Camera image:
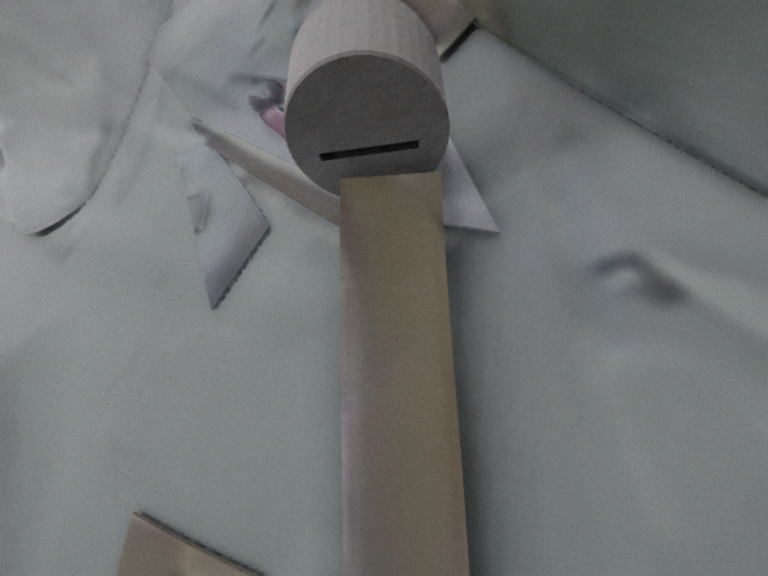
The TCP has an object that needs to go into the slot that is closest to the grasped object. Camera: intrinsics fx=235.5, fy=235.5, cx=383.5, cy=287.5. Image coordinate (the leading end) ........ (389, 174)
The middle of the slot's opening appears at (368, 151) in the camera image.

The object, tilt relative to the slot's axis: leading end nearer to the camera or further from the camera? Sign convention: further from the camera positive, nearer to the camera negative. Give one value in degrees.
-7
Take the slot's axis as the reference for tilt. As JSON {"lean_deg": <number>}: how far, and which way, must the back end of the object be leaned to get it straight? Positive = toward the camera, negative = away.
{"lean_deg": 7}
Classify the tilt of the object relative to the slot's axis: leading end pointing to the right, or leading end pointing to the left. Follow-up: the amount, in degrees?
0°
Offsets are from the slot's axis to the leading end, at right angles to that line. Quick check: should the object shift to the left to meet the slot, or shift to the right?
It should shift to the left.
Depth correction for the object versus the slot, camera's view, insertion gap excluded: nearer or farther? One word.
farther
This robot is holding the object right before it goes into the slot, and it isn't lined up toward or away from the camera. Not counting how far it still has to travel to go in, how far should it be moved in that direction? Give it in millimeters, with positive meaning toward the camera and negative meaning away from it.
-1.1 mm
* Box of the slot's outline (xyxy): [318, 140, 418, 161]
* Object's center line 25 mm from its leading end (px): (393, 263)
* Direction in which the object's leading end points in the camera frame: [-0.04, -0.98, 0.17]
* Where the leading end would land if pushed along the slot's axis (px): (388, 147)
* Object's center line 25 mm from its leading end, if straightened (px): (394, 258)
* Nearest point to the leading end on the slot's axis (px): (368, 178)
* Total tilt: 7°
